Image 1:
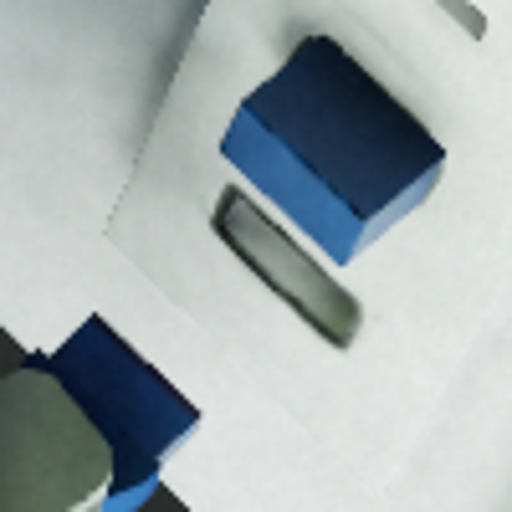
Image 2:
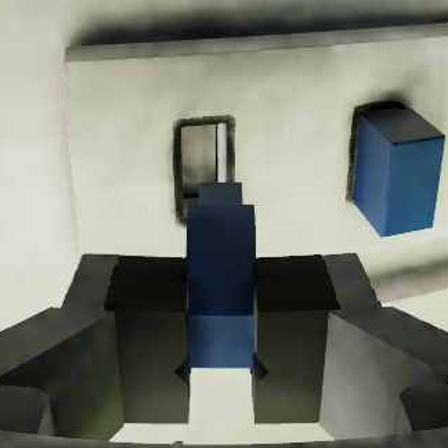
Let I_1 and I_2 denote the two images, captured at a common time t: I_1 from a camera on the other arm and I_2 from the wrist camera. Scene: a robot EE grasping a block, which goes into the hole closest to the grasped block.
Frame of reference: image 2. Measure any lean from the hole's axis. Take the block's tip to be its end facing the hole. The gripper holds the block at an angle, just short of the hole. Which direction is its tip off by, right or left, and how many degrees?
Right, 11 degrees

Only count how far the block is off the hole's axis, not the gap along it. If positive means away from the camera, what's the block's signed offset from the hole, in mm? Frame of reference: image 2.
-2 mm

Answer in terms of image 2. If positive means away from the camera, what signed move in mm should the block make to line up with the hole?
+2 mm

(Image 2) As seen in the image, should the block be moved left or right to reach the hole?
Right

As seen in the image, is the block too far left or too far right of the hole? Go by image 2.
Too far left

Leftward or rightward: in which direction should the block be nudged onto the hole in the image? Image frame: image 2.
Rightward
